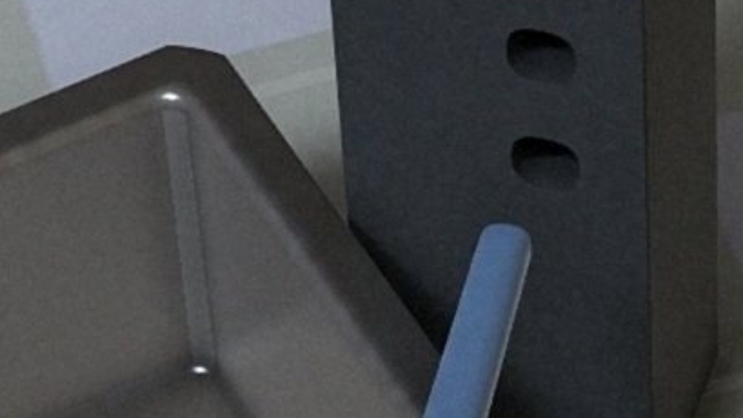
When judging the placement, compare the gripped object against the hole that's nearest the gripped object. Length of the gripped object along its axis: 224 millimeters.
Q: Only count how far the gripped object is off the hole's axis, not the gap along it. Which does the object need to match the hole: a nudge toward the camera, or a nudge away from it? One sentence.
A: It needs a nudge away from the camera.

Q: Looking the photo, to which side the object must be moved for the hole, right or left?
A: Left

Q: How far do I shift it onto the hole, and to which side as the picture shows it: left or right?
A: 3.9 mm to the left

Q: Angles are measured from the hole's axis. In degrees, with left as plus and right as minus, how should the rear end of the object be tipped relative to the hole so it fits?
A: +4.2°

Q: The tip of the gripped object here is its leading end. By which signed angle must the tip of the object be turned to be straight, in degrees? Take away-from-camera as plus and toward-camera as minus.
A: -10.7°
